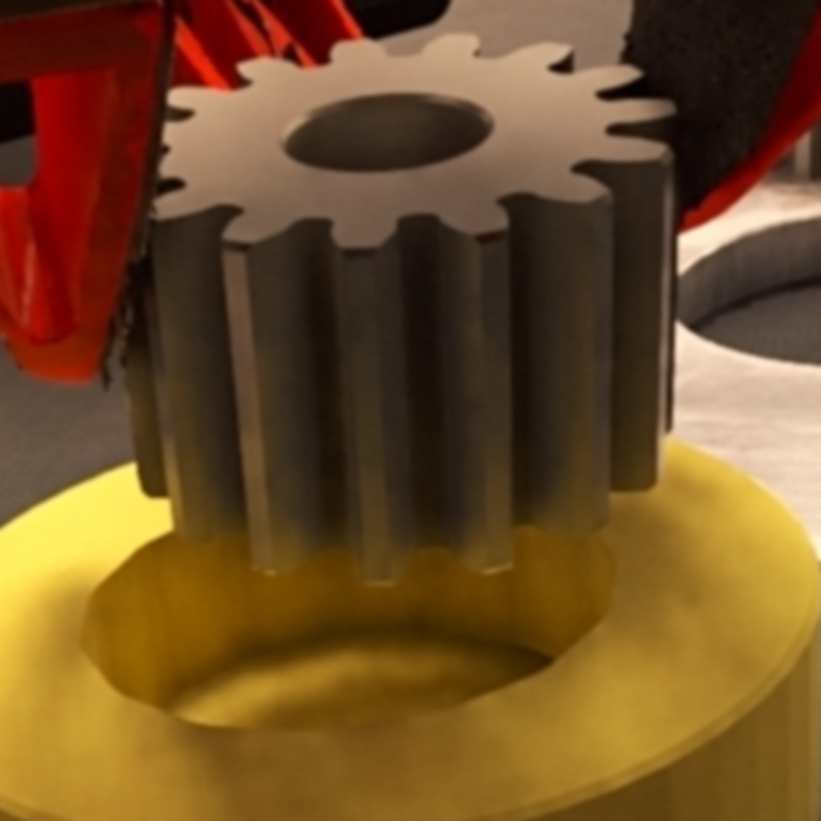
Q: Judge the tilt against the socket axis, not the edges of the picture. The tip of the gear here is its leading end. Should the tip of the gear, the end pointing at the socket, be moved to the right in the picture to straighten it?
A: Yes

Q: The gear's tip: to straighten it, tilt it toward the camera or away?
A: Toward, by 4°.

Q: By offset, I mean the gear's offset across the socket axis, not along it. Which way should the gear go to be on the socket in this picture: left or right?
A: left

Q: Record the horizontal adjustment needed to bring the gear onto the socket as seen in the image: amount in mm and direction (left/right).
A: 5.7 mm left

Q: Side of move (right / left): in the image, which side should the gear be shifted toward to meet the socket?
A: Left

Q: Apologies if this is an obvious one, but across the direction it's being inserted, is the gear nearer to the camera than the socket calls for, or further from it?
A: further

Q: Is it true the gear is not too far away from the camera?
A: No
